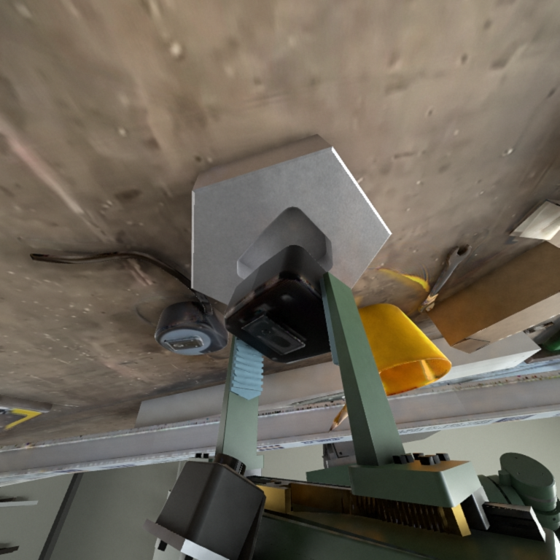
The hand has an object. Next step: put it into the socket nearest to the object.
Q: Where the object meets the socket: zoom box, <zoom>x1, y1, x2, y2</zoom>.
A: <zoom>190, 130, 410, 350</zoom>
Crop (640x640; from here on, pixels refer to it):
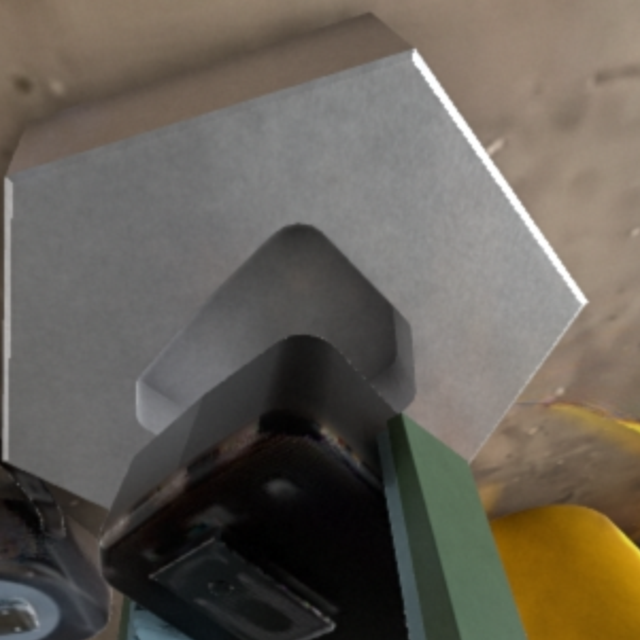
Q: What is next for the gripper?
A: Swing the object's back end 16 degrees right and 5 degrees farther from the camera, pivoting on its leading end. Move the object 4 mm right and 4 mm closer to the camera. Then guide it straight in.
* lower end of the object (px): (289, 490)
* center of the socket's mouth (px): (283, 385)
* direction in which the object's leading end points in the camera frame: [0.16, -0.67, 0.73]
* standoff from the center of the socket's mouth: 35 mm
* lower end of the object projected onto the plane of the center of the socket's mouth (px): (270, 399)
